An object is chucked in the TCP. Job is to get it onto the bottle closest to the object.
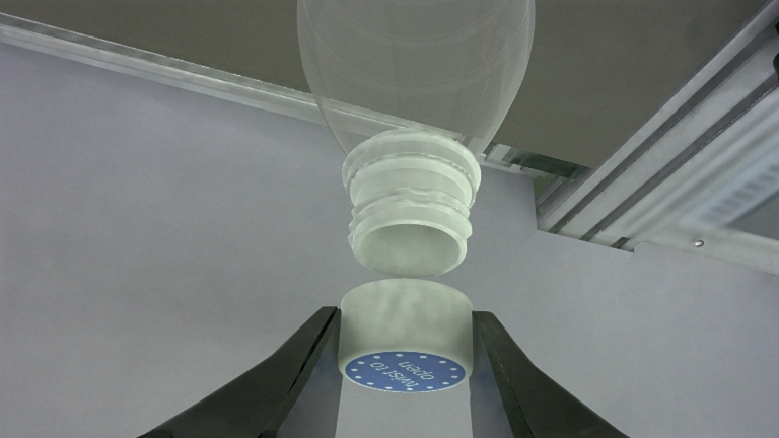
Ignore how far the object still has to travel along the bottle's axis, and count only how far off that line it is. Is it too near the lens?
No

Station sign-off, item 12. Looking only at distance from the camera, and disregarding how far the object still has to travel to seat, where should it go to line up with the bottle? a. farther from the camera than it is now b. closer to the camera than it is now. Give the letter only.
b
